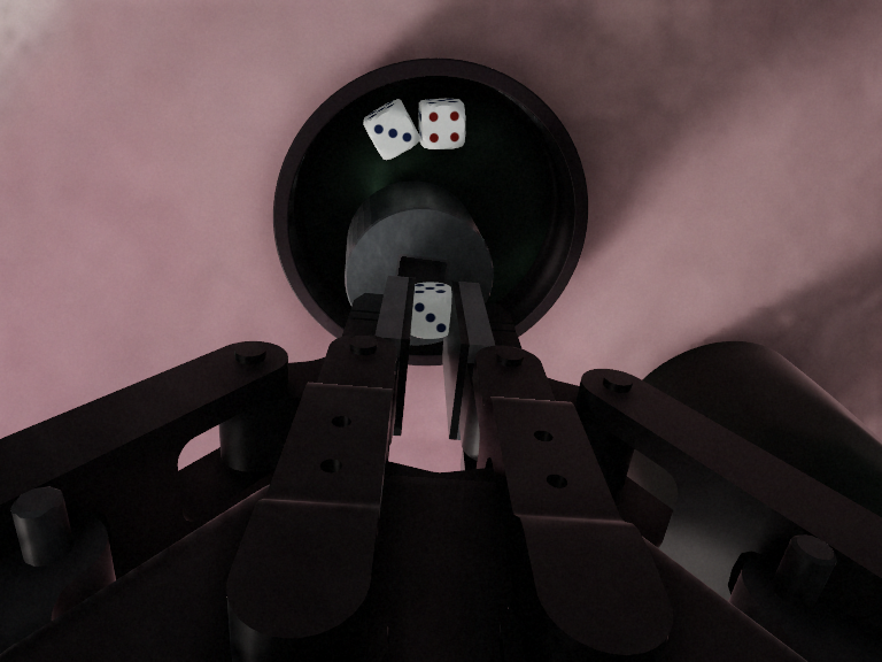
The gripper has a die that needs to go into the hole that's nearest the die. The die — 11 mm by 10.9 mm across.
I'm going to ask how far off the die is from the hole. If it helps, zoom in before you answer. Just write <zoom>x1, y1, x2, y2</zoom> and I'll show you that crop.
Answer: <zoom>340, 220, 490, 370</zoom>
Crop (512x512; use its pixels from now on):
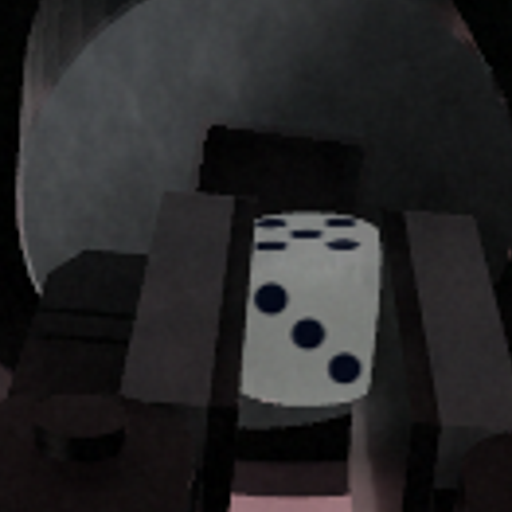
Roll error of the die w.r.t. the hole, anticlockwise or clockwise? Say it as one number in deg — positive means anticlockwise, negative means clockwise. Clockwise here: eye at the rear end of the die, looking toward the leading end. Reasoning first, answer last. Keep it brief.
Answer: Across its leading end, its midline runs from (231, 283) to (380, 281)
Matched to the hole, that would run from (232, 270) to (378, 294)
So it's rolled about 11° anticlockwise
Answer: +11
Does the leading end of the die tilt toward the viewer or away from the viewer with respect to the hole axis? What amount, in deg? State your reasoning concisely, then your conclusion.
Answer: If it were straight, the die would be seen about 26° from end-on
It's seen about 19° from end-on
Its rear end leans 26 - 19 = 7° toward the viewer, so its leading end points away from the viewer
Answer: Away, 7 deg
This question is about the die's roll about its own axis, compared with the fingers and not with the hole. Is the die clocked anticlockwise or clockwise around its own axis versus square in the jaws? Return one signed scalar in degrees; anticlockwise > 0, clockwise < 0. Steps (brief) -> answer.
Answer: Across its leading end, its midline runs from (231, 283) to (380, 281)
Square in the fingers, that would run from (231, 276) to (379, 289)
So it's rolled about 6° anticlockwise
Answer: +6
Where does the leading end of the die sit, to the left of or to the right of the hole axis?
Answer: Right
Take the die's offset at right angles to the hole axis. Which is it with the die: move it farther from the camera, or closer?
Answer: Move it closer to the camera, 5.3 mm.
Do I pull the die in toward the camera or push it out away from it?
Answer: Pull it in toward the camera, 5.3 mm.
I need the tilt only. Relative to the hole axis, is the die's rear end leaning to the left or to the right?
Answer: Left
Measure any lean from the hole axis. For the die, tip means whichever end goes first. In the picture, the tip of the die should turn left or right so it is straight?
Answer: left
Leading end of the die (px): (305, 282)
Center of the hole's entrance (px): (273, 209)
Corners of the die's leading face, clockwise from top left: (229, 212), (380, 210), (380, 351), (233, 353)
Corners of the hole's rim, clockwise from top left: (208, 124), (366, 146), (336, 289), (183, 270)
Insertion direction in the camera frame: [-0.12, -0.46, 0.88]
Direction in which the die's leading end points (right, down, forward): [-0.03, -0.37, 0.93]
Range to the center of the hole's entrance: 15.2 cm
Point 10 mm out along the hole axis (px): (286, 265)
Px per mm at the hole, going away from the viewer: 12.5
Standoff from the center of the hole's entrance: 2.4 mm
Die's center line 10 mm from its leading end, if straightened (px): (320, 343)
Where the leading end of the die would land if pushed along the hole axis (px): (302, 269)
